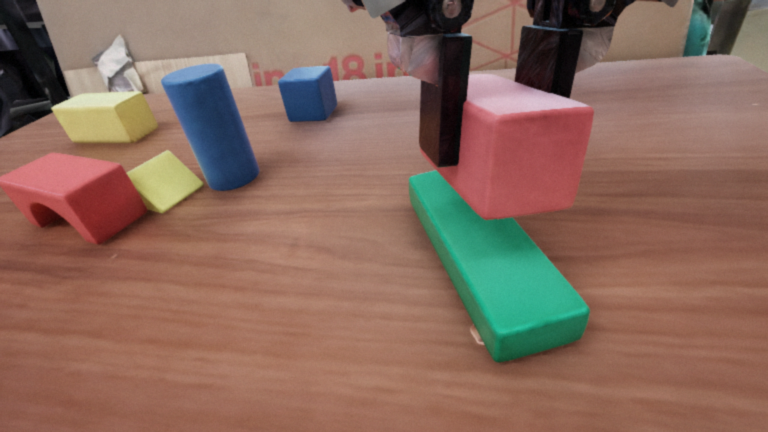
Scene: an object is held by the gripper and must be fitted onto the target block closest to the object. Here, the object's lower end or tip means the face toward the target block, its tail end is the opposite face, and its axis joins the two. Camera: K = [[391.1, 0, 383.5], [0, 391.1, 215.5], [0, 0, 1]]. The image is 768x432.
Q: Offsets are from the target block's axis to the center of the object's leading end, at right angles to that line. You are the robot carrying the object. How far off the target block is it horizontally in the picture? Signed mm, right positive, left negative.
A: +1 mm
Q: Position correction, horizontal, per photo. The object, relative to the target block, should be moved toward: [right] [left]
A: Left
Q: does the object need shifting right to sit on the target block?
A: no
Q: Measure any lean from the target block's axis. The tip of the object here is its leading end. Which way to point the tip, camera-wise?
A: Away from the camera.
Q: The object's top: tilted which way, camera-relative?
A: Away from the camera.
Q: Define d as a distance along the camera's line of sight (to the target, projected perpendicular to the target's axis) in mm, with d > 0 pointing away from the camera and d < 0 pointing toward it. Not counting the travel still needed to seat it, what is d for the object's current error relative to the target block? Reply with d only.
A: 6
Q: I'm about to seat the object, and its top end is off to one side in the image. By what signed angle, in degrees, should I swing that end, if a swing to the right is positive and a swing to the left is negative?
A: -4°
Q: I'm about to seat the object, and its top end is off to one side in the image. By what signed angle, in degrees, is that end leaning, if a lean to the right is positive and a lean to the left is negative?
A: 4°
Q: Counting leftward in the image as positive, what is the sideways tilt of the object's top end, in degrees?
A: -4°
